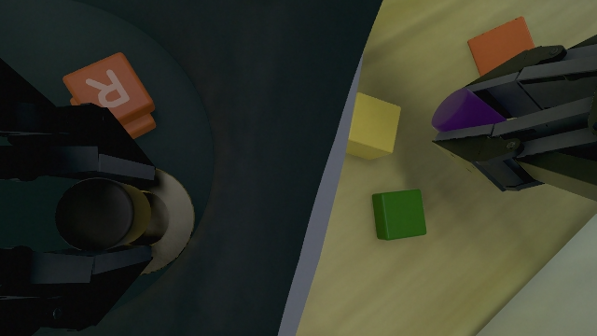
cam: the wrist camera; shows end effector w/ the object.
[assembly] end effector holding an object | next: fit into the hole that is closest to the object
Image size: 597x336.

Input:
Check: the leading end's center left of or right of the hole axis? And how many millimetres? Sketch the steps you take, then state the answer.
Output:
Leading end at [119, 214], hole at [138, 219]
Gap along the axis ≈ 8.2 mm
Pushed straight in, it lands at [123, 214]
Its miss has a component of 15.4 px left
Scale that way ≈ 2.23 px/mm
Offset = 15.4 / 2.23 = 6.9 mm
Answer: 6.9 mm left
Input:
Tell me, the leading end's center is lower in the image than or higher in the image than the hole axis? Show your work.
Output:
Leading end at [119, 214], hole at [138, 219]
Gap along the axis ≈ 8.2 mm
Pushed straight in, it lands at [123, 214]
Its miss has a component of 5.9 px up in the image
Scale that way ≈ 2.07 px/mm
Offset = 5.9 / 2.07 = 2.9 mm
Answer: Higher
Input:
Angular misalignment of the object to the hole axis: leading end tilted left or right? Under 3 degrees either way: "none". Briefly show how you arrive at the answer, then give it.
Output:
Leading end at [119, 214]
30 mm back along its center line: [97, 214]
If it were straight, that would be at [105, 214]
The difference has a component of 7.5 px left
At about 2.87 px/mm, that's 7.5 / 2.87 = 2.6 mm
Its back end leans asin(2.6 / 30) = 5° that way, so its leading end points right
Answer: Right
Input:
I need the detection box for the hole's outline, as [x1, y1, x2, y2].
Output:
[105, 190, 169, 249]
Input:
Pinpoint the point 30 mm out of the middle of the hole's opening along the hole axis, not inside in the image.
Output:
[127, 221]
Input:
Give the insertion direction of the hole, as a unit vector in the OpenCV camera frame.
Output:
[-0.28, 0.11, 0.95]
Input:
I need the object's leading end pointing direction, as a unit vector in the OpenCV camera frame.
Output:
[-0.19, 0.12, 0.97]
